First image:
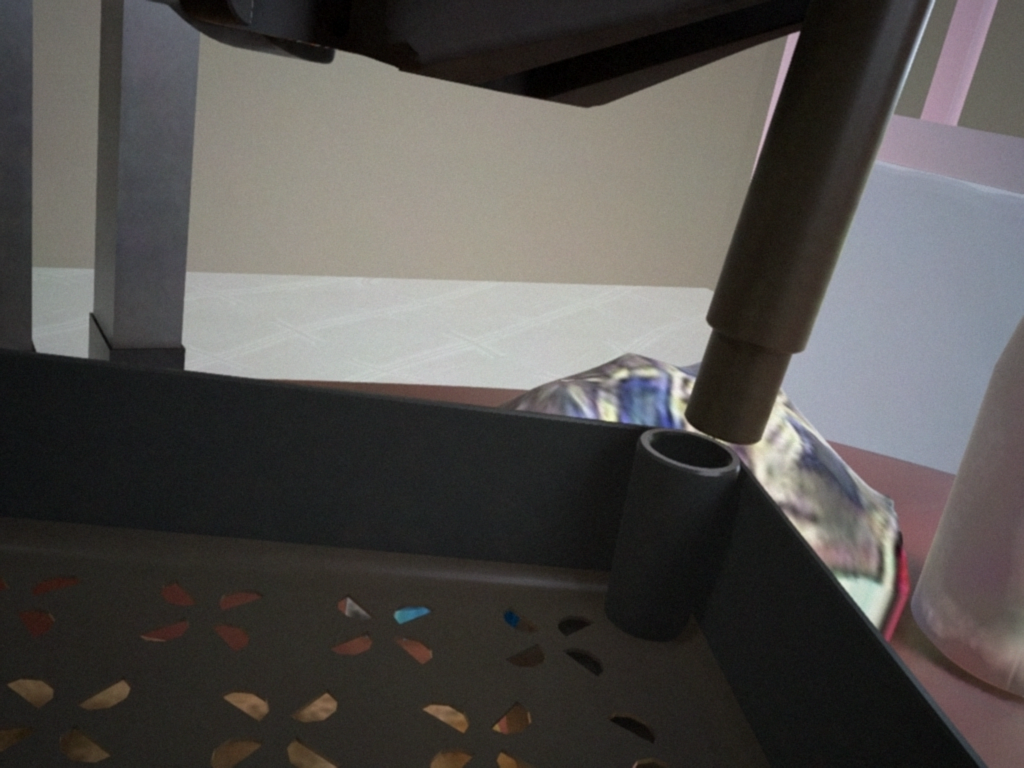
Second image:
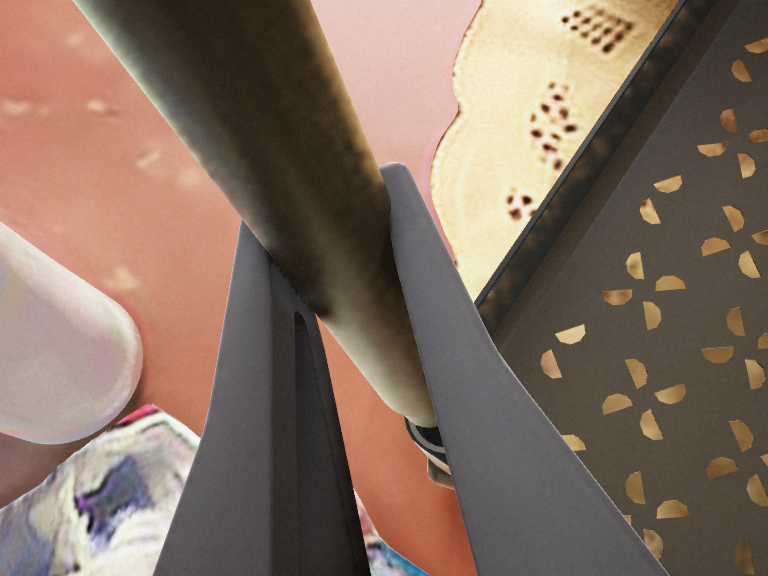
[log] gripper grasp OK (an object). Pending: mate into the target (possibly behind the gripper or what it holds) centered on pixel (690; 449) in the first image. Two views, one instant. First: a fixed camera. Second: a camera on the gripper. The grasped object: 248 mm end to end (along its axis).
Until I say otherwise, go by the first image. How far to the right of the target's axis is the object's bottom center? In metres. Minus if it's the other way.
0.0042
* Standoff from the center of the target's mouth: 0.0047 m
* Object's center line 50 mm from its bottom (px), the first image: [824, 134]
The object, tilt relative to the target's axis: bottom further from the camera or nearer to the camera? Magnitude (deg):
Nearer, 2 degrees
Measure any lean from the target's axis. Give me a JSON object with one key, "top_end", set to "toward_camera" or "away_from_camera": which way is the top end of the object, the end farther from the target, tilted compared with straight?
{"top_end": "away_from_camera"}
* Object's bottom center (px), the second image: [429, 397]
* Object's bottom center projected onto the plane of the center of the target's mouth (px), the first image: [714, 453]
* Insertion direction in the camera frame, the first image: [-0.18, 0.93, 0.34]
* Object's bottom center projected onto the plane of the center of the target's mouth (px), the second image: [431, 401]
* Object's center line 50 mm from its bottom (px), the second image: [387, 323]
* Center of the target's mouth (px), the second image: [446, 414]
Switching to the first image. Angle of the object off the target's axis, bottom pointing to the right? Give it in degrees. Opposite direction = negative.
-4
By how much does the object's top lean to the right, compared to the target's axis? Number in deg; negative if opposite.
4
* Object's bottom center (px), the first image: [721, 428]
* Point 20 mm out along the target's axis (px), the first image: [719, 339]
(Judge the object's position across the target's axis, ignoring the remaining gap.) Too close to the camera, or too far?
Too far.
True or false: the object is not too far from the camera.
False
